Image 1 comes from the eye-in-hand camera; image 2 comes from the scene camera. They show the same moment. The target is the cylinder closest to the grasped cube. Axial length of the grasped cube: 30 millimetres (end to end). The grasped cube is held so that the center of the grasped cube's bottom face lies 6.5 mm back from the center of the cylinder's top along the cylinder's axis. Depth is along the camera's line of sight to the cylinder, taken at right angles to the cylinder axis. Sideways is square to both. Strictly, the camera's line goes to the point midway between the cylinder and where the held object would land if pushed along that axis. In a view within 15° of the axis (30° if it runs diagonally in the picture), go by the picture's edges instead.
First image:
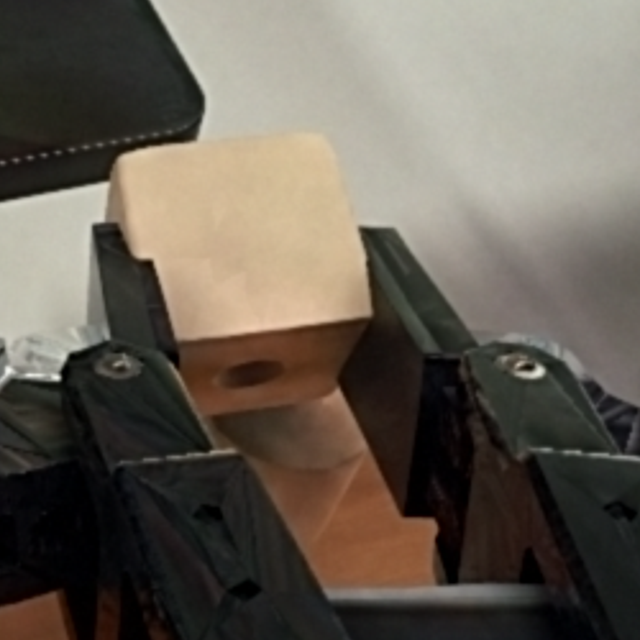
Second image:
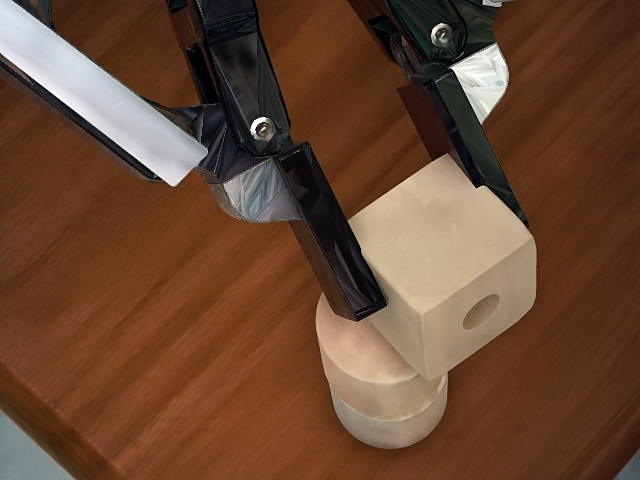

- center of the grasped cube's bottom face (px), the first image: (213, 323)
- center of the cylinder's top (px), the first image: (288, 382)
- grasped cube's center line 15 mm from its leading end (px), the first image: (228, 279)
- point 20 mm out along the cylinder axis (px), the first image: (321, 301)
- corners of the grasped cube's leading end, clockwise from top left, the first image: (99, 249), (288, 229), (333, 400), (129, 427)
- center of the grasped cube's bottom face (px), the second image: (442, 304)
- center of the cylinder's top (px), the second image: (381, 319)
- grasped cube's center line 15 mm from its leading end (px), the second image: (439, 268)
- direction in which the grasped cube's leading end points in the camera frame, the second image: [0.10, 0.53, 0.84]
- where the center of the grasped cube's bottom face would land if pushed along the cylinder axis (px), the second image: (441, 313)
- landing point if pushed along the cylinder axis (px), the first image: (205, 348)
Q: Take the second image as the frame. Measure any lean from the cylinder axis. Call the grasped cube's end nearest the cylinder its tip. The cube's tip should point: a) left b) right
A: a
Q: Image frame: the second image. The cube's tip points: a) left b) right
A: b
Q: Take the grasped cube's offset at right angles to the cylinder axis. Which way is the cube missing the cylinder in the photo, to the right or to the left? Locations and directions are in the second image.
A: It's missing it to the right.
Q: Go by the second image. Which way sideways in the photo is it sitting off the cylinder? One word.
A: right
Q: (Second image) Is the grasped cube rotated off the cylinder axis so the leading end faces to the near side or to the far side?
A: near side
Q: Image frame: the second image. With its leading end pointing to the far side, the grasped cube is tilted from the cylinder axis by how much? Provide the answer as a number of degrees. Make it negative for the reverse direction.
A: -13
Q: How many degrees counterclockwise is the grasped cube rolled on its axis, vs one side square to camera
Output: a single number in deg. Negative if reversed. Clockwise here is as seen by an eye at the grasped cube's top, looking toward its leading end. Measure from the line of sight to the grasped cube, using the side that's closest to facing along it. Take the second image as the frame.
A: +34
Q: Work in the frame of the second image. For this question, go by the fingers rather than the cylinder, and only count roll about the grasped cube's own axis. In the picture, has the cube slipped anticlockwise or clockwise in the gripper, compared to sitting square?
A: anticlockwise
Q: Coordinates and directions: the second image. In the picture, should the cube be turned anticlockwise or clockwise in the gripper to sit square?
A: clockwise
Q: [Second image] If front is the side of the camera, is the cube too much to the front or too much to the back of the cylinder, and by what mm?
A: Too much to the back, 1.6 mm.
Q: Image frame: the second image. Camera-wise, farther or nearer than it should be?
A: Farther
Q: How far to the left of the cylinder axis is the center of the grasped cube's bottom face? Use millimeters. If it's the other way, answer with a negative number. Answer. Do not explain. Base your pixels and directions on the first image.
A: +13.3
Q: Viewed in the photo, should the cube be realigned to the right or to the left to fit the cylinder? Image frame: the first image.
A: Right
